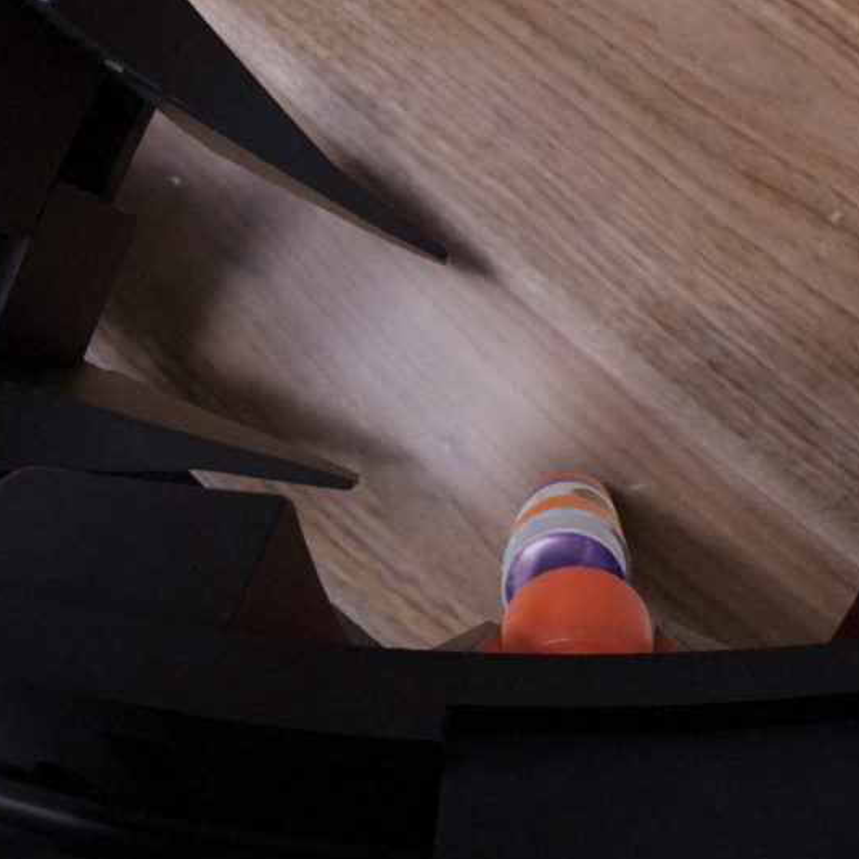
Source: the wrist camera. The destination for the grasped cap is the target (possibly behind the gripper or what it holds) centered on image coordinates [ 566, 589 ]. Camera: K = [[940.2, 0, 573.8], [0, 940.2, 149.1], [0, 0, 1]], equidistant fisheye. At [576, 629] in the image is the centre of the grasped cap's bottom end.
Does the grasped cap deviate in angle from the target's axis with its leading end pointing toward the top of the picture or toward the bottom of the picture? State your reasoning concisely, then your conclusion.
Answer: Leading end at [576, 629]
10 mm back along its center line: [576, 656]
If it were straight, that would be at [576, 644]
The difference has a component of 12.1 px toward the bottom of the picture
At about 5.24 px/mm, that's 12.1 / 5.24 = 2.3 mm
Its back end leans asin(2.3 / 10) = 13° that way, so its leading end points toward the top of the picture
Final answer: Up
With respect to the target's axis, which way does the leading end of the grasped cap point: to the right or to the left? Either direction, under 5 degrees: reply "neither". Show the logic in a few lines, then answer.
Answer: Leading end at [576, 629]
10 mm back along its center line: [576, 656]
If it were straight, that would be at [576, 644]
The difference has a component of 0.2 px to the right
At about 5.75 px/mm, that's 0.2 / 5.75 = 0.0 mm
Its back end leans asin(0.0 / 10) = 0° that way
Final answer: neither
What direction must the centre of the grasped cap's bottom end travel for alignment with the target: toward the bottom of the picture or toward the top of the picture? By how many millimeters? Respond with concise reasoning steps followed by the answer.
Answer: Leading end at [576, 629], target at [566, 589]
Gap along the axis ≈ 4.6 mm
Pushed straight on, it lands at [576, 623]
Its miss has a component of 33.6 px toward the bottom of the picture
Scale that way ≈ 4.94 px/mm
Offset = 33.6 / 4.94 = 6.8 mm
Final answer: Up, 6.8 mm
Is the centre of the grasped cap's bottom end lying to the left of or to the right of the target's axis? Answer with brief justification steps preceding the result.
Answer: Leading end at [576, 629], target at [566, 589]
Gap along the axis ≈ 4.6 mm
Pushed straight on, it lands at [576, 623]
Its miss has a component of 10.4 px to the right
Scale that way ≈ 5.31 px/mm
Offset = 10.4 / 5.31 = 2.0 mm
Final answer: Right
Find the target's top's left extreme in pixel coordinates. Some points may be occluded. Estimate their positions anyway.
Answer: [500, 589]
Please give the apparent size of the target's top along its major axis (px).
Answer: 131 px
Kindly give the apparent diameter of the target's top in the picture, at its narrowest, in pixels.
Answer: 121 px
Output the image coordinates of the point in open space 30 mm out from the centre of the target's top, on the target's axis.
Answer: [564, 632]
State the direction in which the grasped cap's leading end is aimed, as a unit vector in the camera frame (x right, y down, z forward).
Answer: [-0.01, 0.00, 1.00]
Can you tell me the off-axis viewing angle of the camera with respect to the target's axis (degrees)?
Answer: 13 degrees
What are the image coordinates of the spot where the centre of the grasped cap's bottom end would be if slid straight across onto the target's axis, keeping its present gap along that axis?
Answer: [565, 595]
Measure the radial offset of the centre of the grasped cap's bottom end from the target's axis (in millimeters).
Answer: 7.1 mm
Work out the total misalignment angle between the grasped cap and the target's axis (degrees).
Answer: 13 degrees
